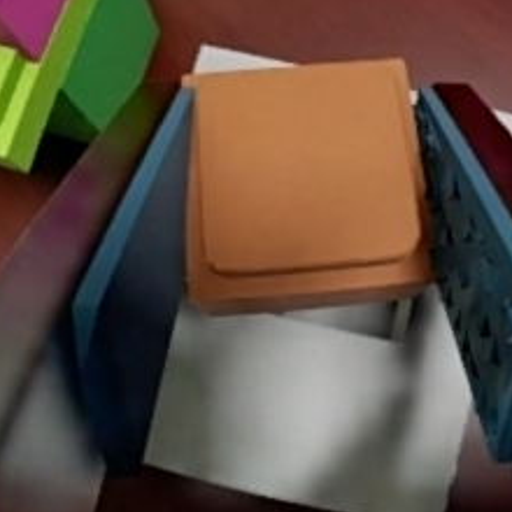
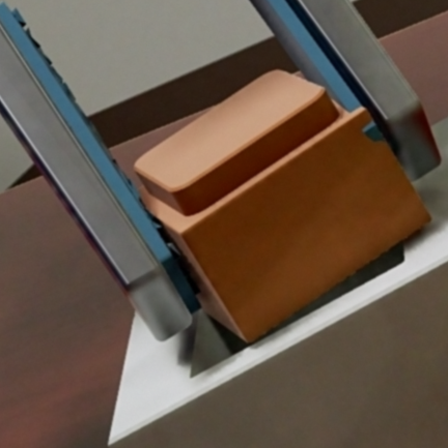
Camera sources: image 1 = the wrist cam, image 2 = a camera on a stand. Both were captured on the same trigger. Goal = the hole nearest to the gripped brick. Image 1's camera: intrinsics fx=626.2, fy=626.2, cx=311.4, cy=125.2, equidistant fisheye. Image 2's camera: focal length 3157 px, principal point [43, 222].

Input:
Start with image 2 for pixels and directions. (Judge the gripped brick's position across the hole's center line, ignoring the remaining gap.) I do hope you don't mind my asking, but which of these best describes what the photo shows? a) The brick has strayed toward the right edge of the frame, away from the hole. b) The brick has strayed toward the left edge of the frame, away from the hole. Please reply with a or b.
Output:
a
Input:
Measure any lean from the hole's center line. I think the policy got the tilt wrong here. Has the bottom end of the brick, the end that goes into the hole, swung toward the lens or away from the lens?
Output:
away
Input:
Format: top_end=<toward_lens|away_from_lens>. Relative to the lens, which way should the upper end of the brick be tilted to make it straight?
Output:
top_end=away_from_lens
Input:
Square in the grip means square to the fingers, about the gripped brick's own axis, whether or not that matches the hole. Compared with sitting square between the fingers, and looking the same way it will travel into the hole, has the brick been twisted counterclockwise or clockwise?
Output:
counterclockwise
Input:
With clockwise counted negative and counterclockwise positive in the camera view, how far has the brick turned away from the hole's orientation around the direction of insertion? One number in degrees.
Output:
+19°
